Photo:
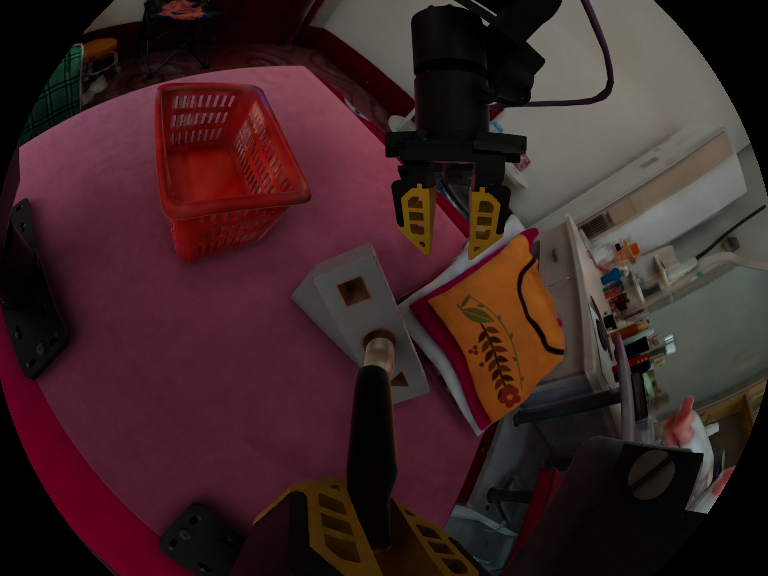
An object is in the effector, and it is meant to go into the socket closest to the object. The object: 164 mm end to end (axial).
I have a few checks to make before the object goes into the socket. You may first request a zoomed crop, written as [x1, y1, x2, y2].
[300, 290, 440, 430]
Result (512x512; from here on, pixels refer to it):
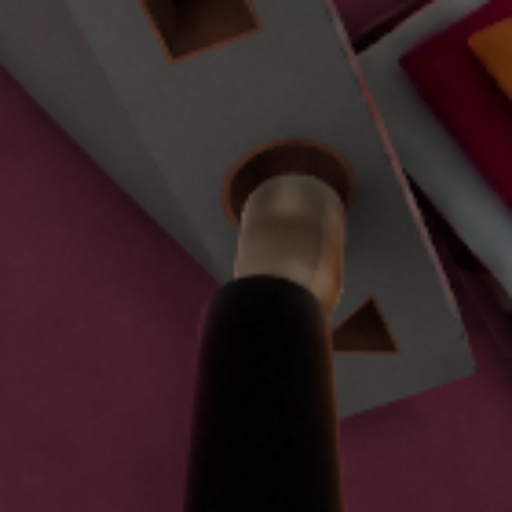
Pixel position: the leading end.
(293, 215)
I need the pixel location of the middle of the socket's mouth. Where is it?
(289, 192)
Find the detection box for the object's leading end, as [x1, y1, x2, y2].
[243, 171, 342, 257]
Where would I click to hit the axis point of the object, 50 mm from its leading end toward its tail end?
(294, 340)
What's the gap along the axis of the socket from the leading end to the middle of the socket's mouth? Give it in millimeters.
8 mm
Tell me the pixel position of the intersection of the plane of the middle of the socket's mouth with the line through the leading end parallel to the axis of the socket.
(289, 193)
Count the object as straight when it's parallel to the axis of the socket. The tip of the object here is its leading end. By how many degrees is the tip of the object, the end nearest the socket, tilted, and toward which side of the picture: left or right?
4° to the right
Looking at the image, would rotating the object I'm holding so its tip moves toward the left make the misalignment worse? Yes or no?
No
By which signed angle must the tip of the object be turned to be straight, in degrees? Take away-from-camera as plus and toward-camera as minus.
-12°
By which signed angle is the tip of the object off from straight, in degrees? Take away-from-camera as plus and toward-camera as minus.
+12°
